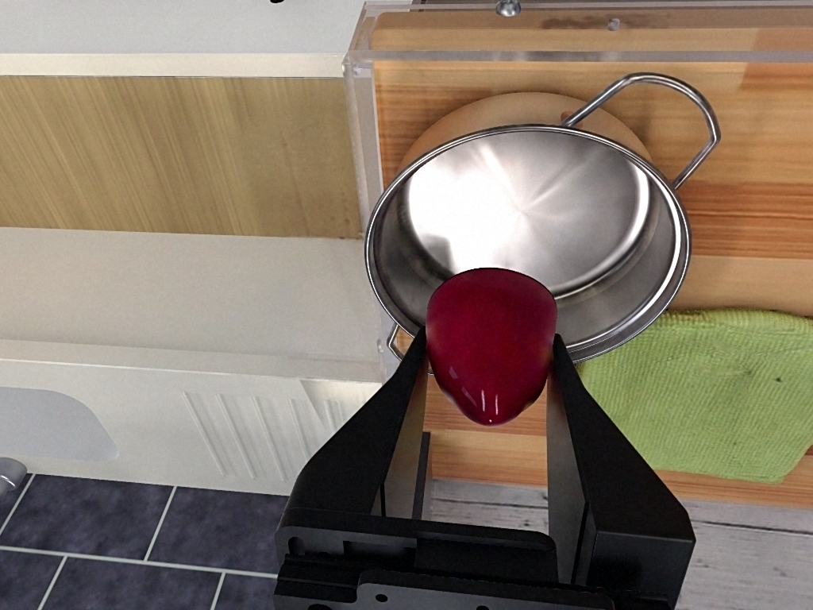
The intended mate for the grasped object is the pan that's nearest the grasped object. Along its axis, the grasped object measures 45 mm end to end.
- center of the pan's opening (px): (520, 270)
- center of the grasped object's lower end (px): (491, 315)
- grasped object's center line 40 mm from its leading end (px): (486, 410)
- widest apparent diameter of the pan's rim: 316 px
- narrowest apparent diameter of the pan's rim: 234 px
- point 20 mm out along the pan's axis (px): (520, 317)
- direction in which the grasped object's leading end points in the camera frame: [0.13, -0.66, 0.74]
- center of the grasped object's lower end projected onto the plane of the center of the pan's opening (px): (491, 310)
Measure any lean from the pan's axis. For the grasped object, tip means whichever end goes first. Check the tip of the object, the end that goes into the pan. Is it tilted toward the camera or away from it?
Away from it
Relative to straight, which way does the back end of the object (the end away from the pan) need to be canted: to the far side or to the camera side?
Far side
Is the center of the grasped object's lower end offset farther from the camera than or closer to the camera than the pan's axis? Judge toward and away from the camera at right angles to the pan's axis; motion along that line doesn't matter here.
farther
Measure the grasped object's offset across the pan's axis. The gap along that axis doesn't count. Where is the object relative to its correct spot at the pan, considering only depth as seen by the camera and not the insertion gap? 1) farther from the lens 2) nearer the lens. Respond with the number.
1
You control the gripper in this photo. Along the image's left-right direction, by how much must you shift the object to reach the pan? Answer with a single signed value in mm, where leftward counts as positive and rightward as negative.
-8.9 mm
